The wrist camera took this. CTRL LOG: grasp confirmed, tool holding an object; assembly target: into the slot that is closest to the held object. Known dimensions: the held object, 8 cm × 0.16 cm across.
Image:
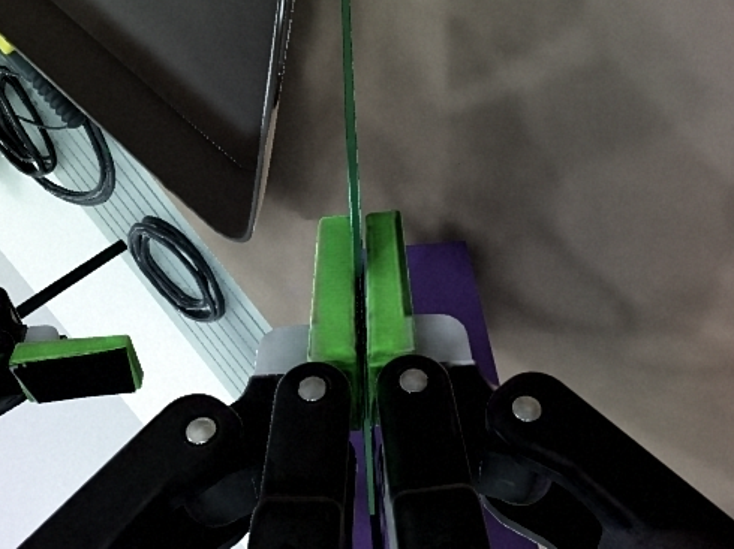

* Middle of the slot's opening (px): (367,422)
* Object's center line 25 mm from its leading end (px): (363,330)
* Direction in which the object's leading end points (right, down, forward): [0.02, 0.76, 0.65]
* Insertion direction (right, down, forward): [0.02, 0.74, 0.67]
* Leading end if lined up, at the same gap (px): (365,375)
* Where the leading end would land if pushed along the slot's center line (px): (368,432)
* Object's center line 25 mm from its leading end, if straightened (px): (363,332)

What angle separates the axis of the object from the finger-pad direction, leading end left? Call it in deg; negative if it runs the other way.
0

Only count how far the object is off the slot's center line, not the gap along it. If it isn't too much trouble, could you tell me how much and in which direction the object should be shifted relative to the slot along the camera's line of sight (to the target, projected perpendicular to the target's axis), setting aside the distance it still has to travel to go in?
3.6 mm away from the camera

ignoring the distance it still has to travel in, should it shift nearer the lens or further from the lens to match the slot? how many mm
further from the lens, 3.6 mm

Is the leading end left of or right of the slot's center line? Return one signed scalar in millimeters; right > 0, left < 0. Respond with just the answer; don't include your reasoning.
+0.1

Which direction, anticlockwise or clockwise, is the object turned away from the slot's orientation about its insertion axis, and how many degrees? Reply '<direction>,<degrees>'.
clockwise,2

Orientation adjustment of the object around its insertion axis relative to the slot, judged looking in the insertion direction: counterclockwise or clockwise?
counterclockwise

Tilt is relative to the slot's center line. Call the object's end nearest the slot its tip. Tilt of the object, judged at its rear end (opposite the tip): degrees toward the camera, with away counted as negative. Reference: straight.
-2°

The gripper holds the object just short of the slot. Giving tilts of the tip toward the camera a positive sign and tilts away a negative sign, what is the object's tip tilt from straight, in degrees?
+2°
